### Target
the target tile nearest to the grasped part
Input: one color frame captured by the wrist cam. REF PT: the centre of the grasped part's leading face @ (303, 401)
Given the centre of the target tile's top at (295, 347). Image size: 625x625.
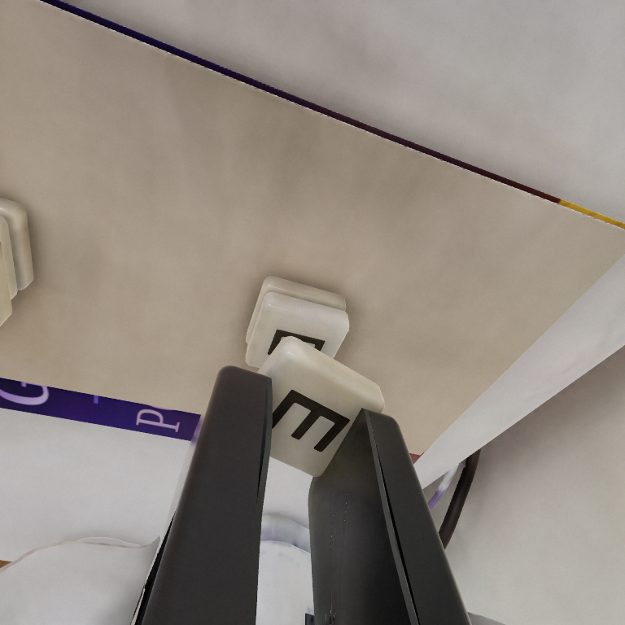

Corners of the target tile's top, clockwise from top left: (264, 303), (353, 326), (321, 383), (242, 366)
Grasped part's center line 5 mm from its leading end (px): (304, 421)
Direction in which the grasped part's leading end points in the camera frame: [-0.06, -0.43, 0.90]
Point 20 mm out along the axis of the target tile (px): (294, 424)
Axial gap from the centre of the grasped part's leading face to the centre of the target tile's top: 20.7 mm
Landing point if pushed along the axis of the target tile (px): (303, 321)
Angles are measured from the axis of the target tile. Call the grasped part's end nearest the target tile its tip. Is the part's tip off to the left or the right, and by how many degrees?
The left, 2°
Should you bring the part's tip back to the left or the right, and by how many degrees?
The right, 2°
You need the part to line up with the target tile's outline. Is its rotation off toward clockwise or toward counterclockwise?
It's off toward clockwise.
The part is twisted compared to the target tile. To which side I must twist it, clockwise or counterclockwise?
Counterclockwise
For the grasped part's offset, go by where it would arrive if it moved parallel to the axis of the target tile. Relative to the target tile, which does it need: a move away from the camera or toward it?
away
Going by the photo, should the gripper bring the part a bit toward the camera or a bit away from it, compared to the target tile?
A bit away from the camera, 7.7 mm.
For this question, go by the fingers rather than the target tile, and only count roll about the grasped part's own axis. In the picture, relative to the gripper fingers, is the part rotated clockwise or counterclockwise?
It's rotated clockwise.
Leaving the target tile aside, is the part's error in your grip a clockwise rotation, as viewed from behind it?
Yes
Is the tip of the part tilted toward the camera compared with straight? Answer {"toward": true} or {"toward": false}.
{"toward": false}
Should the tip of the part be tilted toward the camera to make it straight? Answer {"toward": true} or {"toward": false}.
{"toward": true}
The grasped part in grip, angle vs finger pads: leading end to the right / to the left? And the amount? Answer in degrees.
0 deg
